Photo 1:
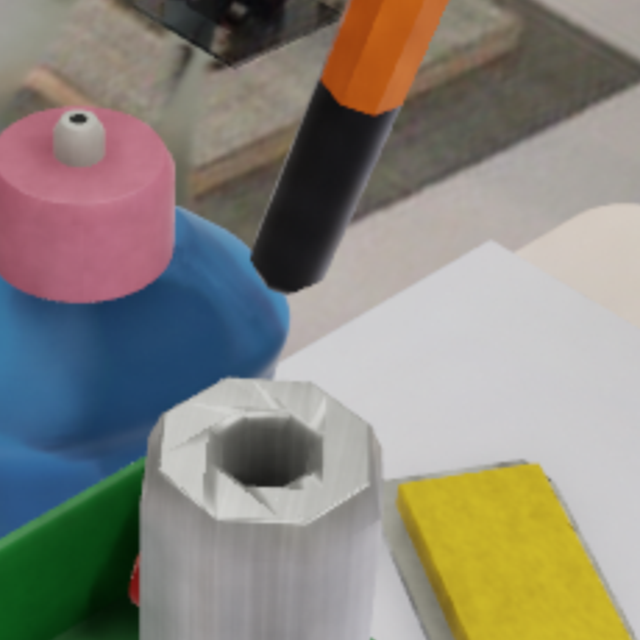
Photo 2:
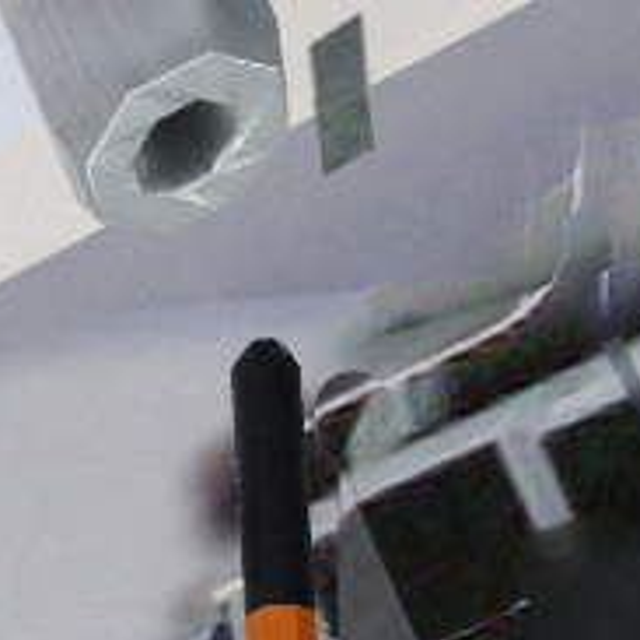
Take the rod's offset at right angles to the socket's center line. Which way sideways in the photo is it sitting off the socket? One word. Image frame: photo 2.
left
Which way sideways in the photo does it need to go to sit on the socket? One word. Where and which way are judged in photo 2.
right
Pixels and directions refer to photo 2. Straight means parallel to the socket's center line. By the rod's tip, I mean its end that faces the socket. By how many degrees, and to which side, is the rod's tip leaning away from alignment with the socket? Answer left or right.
19 degrees, right
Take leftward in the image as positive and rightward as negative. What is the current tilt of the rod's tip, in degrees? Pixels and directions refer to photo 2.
-19°
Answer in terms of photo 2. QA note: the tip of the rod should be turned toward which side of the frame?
Left
